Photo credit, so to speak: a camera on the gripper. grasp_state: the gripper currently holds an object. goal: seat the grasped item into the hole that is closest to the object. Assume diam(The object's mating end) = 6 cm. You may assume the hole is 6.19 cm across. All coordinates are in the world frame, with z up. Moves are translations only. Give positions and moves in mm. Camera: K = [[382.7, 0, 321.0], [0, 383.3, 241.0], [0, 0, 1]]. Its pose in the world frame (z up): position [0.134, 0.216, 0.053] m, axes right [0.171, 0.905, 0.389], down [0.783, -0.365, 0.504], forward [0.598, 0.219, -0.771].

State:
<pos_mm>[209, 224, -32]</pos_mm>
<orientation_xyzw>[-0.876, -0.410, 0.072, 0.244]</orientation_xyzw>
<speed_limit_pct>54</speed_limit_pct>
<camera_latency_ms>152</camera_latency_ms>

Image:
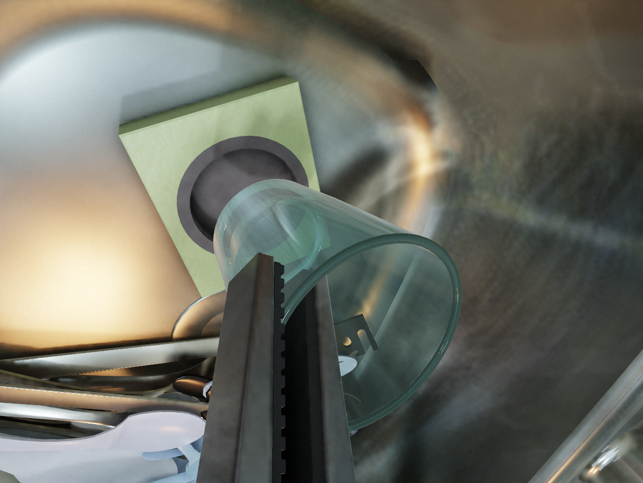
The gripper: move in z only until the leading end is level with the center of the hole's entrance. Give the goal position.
[209, 224, -66]
